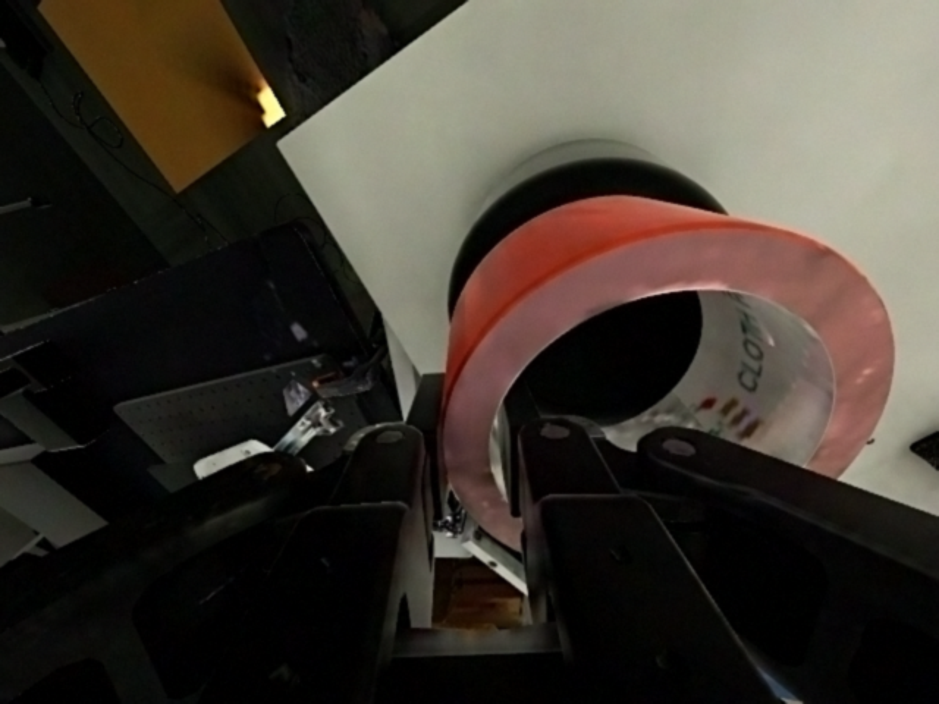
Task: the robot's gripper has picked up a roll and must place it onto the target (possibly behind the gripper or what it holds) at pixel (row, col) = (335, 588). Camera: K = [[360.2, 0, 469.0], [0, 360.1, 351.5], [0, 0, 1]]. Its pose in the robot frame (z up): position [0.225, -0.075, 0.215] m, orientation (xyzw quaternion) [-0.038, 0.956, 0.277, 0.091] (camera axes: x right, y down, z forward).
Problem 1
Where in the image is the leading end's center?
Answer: [590, 348]

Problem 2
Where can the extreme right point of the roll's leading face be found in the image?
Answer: [739, 309]

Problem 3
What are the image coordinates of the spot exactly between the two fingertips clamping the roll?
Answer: [473, 403]

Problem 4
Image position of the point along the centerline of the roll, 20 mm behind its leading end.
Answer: [610, 379]

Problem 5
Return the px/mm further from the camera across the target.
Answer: 2.3

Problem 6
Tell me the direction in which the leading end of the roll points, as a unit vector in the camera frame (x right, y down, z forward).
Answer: [-0.01, -0.48, 0.88]

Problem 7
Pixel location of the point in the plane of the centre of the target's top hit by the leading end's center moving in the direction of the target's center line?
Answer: [587, 331]

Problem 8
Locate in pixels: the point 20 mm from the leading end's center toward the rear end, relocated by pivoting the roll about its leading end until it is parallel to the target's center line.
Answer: [595, 382]

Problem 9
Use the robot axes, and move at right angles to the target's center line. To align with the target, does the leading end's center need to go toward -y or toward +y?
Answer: +y

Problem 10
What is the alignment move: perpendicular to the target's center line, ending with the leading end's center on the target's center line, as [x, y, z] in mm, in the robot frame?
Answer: [-0.8, 1.8, 0.0]

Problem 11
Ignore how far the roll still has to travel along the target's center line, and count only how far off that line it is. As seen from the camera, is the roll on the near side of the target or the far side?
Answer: near

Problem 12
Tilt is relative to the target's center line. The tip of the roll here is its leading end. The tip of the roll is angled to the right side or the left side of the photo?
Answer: It is angled to the left side.

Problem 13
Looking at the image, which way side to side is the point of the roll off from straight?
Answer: Left

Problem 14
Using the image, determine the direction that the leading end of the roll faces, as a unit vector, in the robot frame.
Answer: [0.20, 0.06, -0.98]

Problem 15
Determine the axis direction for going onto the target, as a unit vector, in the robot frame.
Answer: [0.00, 0.00, -1.00]
